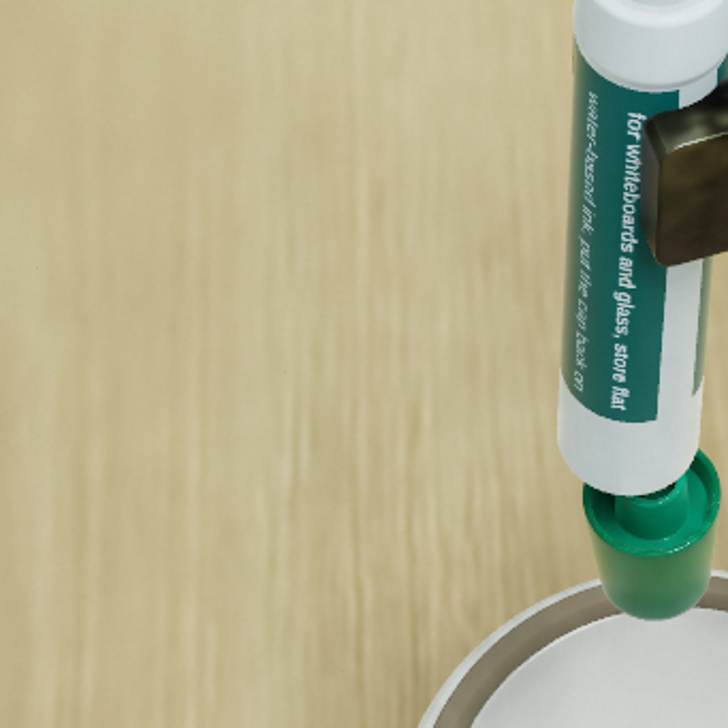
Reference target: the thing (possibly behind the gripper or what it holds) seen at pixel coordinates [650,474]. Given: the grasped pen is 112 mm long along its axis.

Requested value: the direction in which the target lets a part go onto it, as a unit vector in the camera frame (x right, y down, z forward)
[0.03, 0.56, 0.82]
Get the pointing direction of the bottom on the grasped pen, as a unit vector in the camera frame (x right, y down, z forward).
[-0.03, 0.59, 0.81]
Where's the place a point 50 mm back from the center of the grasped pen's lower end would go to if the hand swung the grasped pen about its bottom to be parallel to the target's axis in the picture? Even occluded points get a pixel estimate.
(616, 219)
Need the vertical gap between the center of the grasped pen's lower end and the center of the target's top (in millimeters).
13.2 mm
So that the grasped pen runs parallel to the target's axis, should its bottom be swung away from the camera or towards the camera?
away
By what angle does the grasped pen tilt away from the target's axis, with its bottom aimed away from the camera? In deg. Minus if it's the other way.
-1.6
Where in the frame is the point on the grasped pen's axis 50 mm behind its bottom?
(642, 208)
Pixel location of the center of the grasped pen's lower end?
(627, 436)
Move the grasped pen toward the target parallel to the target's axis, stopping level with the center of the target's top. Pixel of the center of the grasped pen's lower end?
(630, 486)
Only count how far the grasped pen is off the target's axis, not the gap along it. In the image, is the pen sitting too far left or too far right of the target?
Left
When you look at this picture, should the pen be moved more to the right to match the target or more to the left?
right
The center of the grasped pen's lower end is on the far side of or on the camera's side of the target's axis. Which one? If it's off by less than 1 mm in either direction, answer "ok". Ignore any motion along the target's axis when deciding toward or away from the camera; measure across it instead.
camera's side
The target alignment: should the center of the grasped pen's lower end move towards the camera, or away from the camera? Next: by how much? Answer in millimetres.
away, 1.6 mm
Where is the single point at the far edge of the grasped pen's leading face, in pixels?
(625, 376)
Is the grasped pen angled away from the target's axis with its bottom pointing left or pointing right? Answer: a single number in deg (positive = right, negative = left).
-3.5
